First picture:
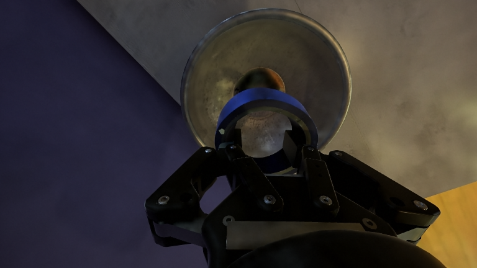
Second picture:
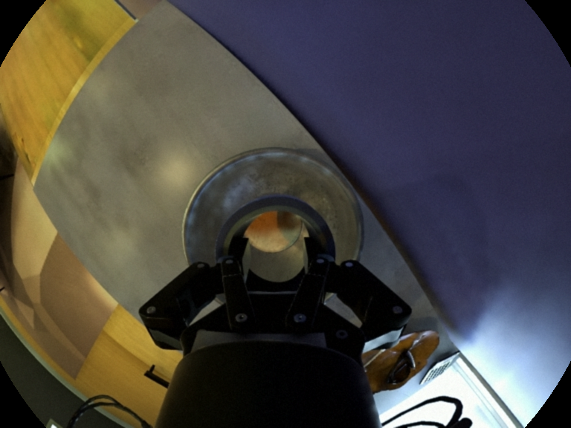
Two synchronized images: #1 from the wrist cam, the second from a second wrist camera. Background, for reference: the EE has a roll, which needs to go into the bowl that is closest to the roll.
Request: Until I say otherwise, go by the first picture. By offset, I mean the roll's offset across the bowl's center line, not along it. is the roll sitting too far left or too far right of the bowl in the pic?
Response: too far left
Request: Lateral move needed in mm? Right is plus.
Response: 2.3 mm
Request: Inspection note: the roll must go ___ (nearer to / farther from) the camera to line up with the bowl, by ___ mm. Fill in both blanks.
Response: Nearer to, 10.0 mm
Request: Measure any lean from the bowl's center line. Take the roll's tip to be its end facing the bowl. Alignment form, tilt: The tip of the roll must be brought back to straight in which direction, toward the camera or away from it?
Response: The tip must be brought back 5° away from the camera.
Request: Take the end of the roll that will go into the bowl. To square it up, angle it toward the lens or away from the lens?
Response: Away from the lens
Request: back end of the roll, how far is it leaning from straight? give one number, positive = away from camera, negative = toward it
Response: +5°
